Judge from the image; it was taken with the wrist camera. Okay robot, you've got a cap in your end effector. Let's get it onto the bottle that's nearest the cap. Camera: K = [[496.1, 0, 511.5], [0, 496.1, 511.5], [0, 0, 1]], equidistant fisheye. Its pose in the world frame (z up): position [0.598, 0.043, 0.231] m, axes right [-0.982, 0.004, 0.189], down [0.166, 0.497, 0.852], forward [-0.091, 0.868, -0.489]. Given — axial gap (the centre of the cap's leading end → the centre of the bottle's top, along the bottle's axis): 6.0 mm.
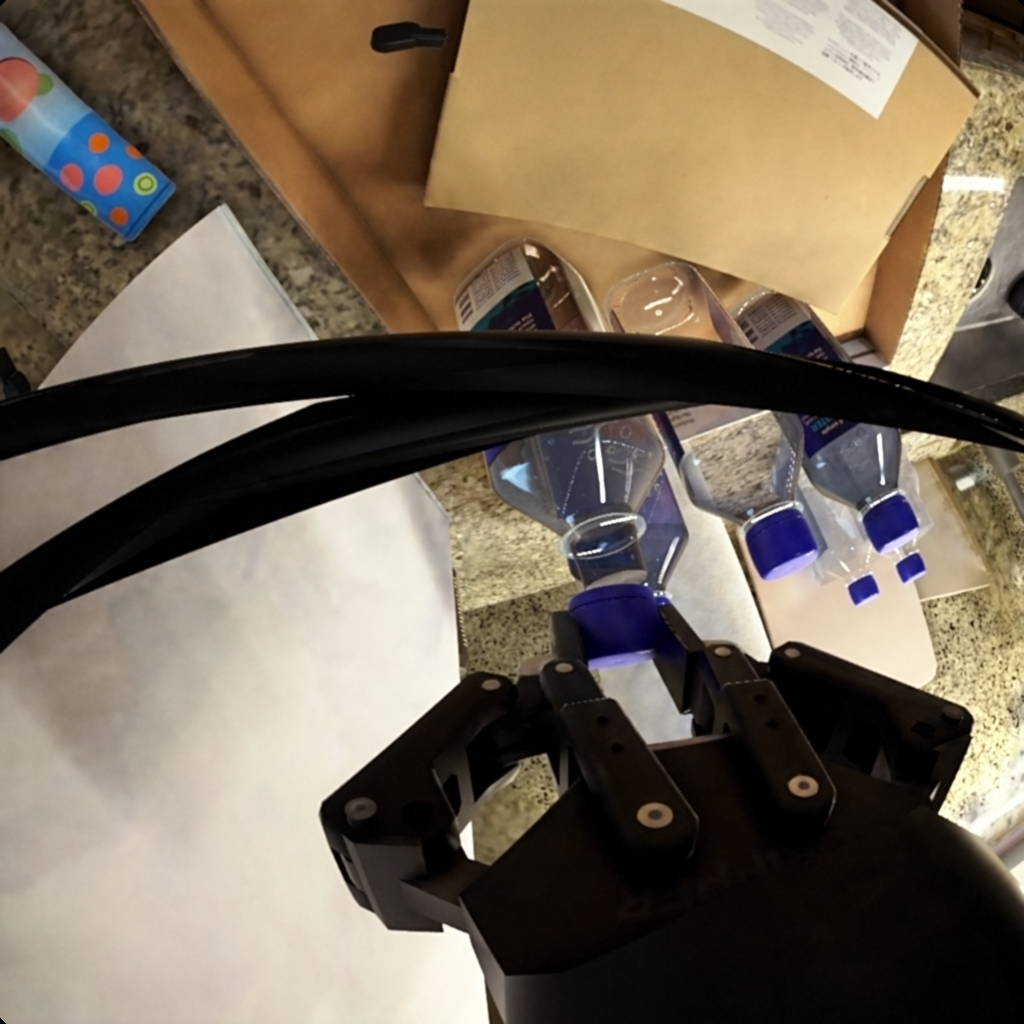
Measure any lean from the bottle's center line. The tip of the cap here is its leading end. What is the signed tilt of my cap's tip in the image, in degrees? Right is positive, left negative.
7.9°
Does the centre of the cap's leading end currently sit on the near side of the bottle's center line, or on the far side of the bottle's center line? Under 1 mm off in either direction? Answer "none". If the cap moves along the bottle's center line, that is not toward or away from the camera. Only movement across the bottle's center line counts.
near side
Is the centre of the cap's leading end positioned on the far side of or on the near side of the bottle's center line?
near side
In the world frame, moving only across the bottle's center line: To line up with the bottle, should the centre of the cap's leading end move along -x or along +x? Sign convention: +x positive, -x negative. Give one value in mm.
-5.0
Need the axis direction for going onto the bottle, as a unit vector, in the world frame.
[0.00, 0.00, -1.00]
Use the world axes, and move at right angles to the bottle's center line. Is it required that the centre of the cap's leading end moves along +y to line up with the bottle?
yes
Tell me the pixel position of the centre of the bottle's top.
[616, 584]
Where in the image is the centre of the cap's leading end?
[610, 597]
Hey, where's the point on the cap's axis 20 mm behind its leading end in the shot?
[617, 655]
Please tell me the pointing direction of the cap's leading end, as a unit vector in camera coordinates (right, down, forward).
[-0.06, -0.88, 0.46]
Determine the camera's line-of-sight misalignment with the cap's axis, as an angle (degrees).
73.3 deg
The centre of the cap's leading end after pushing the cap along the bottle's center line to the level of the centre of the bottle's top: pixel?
[605, 581]
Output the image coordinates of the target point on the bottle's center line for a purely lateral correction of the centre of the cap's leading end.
[621, 599]
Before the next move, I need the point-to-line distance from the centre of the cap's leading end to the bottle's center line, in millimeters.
7.1 mm
